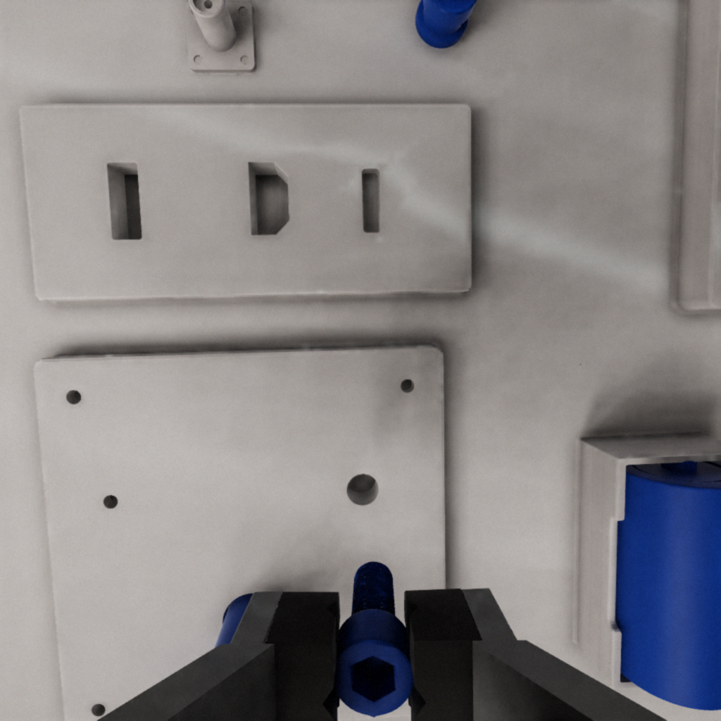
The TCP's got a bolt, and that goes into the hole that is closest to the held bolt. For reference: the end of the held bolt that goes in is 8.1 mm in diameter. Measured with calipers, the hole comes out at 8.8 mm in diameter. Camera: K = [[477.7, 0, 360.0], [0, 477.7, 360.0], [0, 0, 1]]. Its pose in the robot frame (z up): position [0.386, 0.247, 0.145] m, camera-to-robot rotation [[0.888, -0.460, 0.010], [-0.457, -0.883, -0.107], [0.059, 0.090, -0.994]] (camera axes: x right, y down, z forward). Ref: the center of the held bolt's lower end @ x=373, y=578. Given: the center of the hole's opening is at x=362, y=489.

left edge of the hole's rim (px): x=347, y=492
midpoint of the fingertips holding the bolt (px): x=372, y=625
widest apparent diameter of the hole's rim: 31 px
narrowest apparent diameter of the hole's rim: 30 px
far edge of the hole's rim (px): x=365, y=504
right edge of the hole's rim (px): x=378, y=487
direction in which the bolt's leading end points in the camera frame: [0.03, -0.09, 1.00]
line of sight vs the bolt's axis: 29 degrees
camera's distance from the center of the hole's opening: 14.0 cm
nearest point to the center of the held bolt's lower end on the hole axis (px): x=373, y=549
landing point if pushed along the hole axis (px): x=362, y=511

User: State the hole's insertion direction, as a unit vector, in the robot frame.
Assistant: [0.00, 0.00, -1.00]

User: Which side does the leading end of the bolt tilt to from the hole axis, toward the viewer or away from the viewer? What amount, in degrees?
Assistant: away, 1 degree

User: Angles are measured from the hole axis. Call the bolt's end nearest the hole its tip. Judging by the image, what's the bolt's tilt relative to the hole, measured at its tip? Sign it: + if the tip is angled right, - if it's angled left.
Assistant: 5°

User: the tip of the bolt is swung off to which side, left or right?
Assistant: right

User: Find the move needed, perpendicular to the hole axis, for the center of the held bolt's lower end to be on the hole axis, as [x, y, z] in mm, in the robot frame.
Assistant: [2.9, 5.7, 0.0]

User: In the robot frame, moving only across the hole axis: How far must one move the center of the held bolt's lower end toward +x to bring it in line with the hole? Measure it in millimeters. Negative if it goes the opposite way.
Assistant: 2.9

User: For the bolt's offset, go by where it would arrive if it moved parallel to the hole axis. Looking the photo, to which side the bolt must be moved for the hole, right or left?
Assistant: Right

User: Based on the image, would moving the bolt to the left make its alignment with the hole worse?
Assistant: Yes

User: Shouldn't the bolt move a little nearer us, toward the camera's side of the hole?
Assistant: Yes

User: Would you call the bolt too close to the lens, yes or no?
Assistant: No
